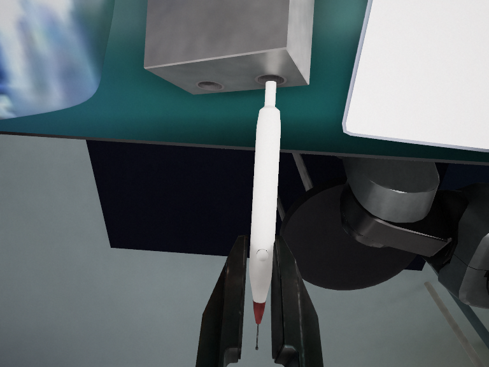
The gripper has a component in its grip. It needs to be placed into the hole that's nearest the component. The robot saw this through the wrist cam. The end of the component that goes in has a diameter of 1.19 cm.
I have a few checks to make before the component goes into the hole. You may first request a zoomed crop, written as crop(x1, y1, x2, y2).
crop(220, 50, 350, 180)
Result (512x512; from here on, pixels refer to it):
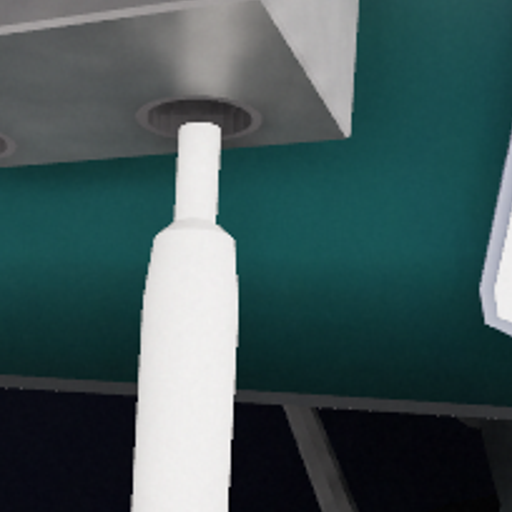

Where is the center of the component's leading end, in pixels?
(200,129)

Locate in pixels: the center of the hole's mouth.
(198,119)

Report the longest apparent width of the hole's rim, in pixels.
107 px

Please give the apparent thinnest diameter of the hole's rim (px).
38 px

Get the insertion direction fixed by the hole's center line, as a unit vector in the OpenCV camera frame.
[0.06, -1.00, 0.00]

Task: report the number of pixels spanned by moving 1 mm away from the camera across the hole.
2.8

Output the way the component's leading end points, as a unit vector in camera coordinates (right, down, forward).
[0.06, -1.00, 0.01]

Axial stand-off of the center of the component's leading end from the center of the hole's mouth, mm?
2.1 mm

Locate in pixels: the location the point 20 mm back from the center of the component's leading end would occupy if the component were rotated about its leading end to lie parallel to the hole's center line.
(190,287)

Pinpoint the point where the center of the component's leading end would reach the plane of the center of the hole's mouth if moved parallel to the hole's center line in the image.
(201,113)

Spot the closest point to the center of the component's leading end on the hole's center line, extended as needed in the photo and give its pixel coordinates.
(197,135)

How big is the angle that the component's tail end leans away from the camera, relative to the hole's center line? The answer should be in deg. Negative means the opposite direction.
-1

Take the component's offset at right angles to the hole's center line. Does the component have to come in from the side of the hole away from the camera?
No

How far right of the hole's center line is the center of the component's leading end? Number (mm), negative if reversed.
0.2

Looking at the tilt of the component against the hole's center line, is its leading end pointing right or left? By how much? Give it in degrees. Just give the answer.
0 deg

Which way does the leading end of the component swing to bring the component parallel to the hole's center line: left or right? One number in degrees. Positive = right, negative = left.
0
